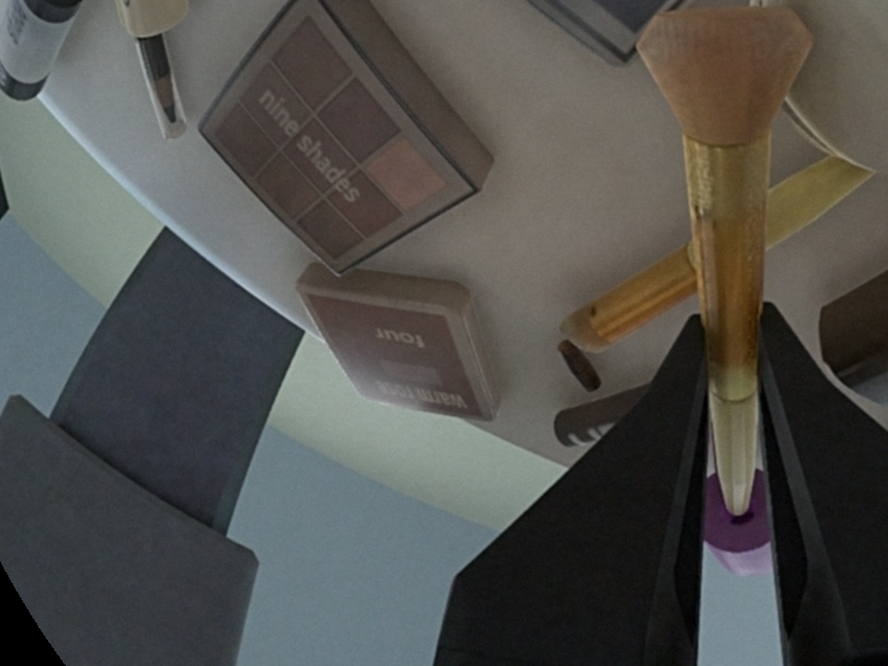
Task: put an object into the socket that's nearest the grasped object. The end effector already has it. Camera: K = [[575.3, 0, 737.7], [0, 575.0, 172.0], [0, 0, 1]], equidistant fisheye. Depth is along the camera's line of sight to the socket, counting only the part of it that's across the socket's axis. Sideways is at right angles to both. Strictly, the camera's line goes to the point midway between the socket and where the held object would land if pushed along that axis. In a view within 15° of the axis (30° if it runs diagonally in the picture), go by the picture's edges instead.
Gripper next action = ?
Swing the object's back end 6° to the left, pivoting on its leading end. Then push it straight in.
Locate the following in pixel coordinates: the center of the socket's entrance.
x=738, y=507
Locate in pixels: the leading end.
x=737, y=506
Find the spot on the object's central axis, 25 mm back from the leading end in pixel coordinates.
x=735, y=478
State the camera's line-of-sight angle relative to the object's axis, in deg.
20
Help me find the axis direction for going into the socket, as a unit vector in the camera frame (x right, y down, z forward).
[0.12, 0.77, 0.62]
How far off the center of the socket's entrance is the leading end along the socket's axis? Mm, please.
1.8 mm
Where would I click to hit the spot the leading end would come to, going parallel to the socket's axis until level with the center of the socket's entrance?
x=738, y=508
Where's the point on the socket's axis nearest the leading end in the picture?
x=737, y=506
